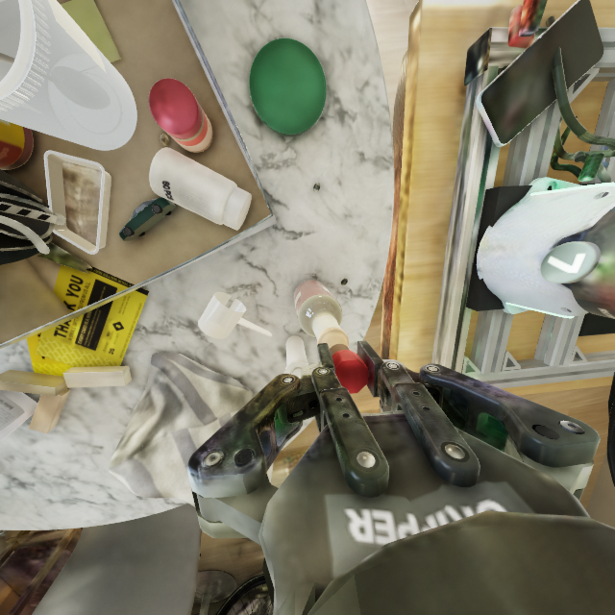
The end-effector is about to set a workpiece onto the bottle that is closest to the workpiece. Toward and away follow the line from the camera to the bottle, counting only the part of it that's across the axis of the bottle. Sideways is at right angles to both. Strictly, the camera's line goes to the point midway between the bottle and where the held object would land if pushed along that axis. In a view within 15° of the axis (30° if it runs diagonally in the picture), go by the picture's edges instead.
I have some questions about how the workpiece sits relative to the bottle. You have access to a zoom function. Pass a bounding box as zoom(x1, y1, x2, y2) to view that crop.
zoom(280, 310, 380, 410)
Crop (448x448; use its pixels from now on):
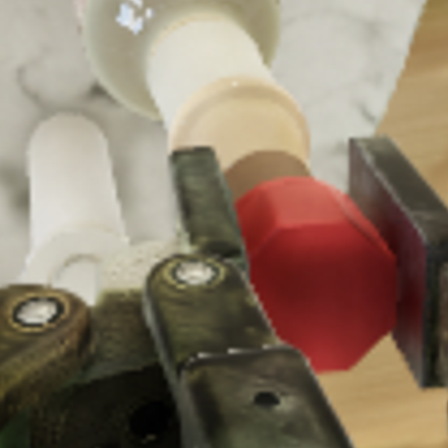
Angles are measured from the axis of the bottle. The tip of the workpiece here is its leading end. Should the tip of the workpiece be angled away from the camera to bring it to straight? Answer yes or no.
no
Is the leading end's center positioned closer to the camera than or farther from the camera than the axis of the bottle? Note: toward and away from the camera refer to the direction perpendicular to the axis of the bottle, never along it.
Closer
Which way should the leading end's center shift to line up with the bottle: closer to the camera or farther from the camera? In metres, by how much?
0.0016 m farther
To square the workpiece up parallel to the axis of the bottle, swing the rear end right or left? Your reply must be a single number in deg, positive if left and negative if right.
-0.7
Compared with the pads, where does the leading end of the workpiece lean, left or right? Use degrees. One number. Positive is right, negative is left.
-0.5
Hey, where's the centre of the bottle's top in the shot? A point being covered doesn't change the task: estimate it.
(264, 196)
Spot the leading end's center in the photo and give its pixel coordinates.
(292, 249)
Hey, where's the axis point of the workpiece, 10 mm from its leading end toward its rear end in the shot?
(307, 282)
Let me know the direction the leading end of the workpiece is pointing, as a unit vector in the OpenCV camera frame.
[-0.06, -0.22, 0.97]
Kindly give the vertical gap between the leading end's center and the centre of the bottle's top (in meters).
0.0191
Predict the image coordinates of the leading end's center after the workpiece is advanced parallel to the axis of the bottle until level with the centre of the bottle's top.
(262, 189)
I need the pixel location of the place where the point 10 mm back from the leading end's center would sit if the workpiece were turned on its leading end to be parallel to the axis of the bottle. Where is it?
(310, 287)
